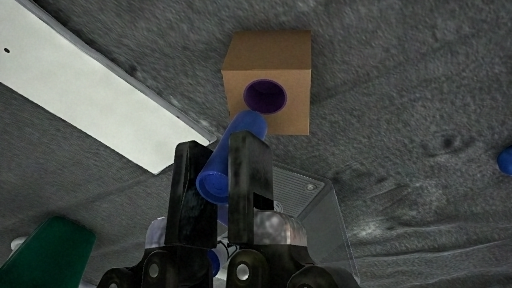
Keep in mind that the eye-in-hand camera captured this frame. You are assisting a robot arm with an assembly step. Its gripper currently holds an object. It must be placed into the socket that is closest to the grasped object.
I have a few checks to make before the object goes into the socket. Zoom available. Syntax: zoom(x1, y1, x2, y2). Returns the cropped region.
zoom(140, 10, 370, 240)
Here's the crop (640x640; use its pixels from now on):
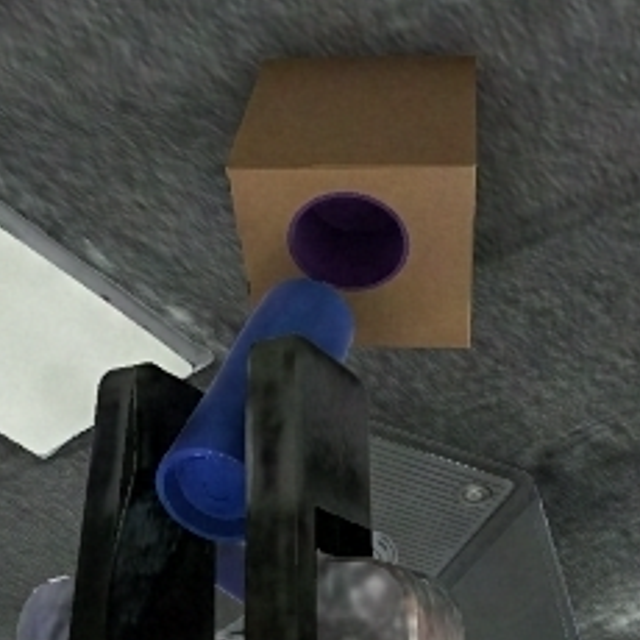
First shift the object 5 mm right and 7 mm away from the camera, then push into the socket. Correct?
No. That move goes the wrong way. Tilt the object's back end 9 deg right and 9 deg away from the camera, pivoting on its leading end. Move the object 5 mm right and 7 mm towards the camera. Then push it straight in.
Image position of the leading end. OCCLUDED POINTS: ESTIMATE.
(306, 322)
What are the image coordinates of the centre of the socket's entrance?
(348, 244)
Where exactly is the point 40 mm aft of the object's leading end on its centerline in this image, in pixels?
(224, 474)
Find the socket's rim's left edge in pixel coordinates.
(293, 233)
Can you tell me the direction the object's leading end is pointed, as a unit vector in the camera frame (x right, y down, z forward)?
[0.26, -0.55, 0.80]
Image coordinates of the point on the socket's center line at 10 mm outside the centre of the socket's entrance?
(342, 280)
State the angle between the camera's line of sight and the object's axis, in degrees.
35 deg
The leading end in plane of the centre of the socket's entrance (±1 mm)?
no
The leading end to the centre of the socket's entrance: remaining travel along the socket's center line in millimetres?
14 mm
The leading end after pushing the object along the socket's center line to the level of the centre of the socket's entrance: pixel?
(317, 269)
